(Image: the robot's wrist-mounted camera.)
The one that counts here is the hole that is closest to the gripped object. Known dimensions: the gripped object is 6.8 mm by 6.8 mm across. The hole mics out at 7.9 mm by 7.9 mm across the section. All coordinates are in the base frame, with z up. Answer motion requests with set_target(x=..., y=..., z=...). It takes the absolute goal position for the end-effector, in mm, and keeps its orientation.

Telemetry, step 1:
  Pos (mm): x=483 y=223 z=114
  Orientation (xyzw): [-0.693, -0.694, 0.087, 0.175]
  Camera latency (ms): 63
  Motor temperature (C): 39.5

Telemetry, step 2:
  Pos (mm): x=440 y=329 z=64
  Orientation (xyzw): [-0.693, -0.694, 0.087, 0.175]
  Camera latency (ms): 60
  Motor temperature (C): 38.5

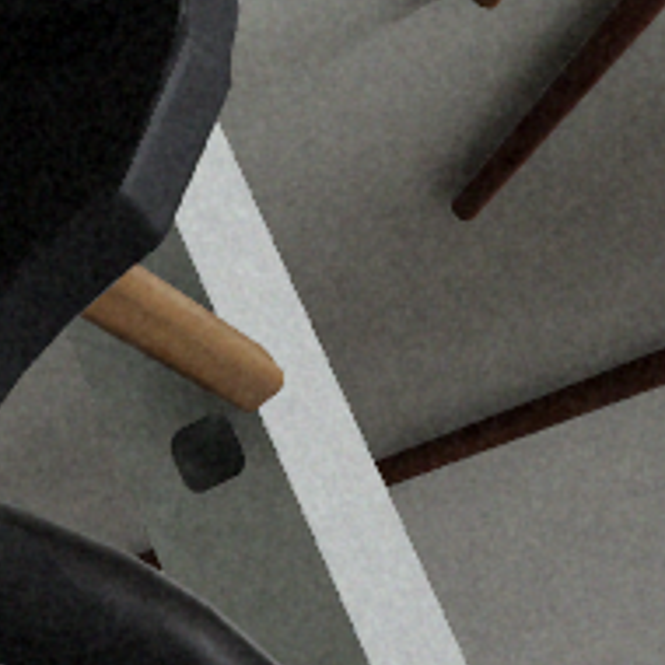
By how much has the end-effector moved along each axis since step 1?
x=-43 y=106 z=-50
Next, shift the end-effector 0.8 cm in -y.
set_target(x=440, y=321, z=64)
